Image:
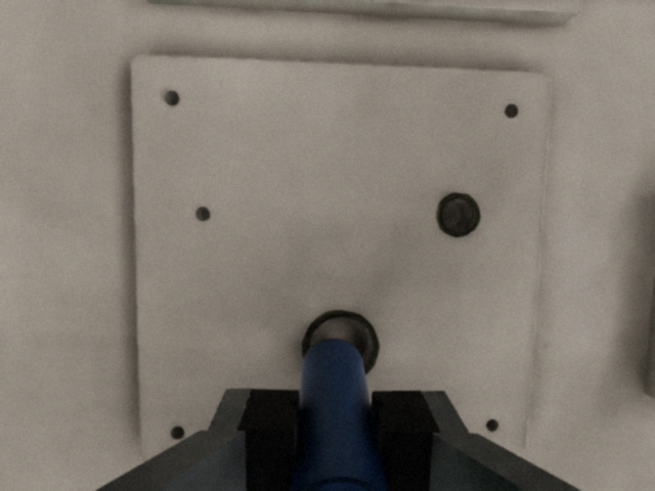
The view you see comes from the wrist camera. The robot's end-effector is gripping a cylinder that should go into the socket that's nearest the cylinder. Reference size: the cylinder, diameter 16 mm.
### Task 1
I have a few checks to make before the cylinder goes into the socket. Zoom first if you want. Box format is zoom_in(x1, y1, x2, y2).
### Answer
zoom_in(210, 220, 480, 490)
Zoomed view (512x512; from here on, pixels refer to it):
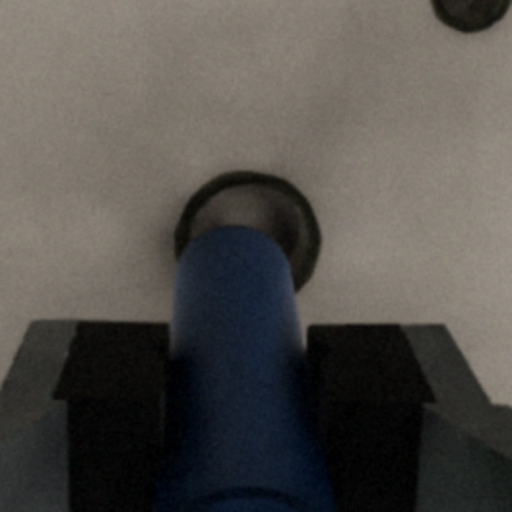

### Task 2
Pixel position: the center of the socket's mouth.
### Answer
(248, 243)

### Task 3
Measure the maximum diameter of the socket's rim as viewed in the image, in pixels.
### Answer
122 px

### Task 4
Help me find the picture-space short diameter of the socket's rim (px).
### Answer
116 px

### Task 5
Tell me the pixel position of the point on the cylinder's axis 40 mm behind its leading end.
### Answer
(243, 492)

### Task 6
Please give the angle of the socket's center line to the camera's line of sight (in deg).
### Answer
20 degrees

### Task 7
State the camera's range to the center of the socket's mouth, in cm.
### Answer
12.3 cm

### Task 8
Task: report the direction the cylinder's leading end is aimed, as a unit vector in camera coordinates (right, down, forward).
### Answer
[-0.01, -0.22, 0.98]

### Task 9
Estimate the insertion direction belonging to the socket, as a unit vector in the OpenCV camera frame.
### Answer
[-0.08, -0.10, 0.99]

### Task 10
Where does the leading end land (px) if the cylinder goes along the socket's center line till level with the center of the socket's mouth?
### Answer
(228, 258)

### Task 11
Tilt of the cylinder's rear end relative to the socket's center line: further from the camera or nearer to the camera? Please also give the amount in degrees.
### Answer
Further, 6 degrees

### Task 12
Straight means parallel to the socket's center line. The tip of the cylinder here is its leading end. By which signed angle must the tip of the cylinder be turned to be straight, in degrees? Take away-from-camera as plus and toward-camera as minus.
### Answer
+6°

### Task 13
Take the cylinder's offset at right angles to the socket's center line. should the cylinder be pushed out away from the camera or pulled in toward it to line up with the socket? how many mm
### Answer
pulled in toward the camera, 1.2 mm

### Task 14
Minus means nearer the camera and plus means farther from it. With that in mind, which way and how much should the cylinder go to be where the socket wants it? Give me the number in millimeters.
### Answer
-1.2 mm

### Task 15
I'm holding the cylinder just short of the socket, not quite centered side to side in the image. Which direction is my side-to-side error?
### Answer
Leftward.

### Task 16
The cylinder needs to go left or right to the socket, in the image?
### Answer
Right
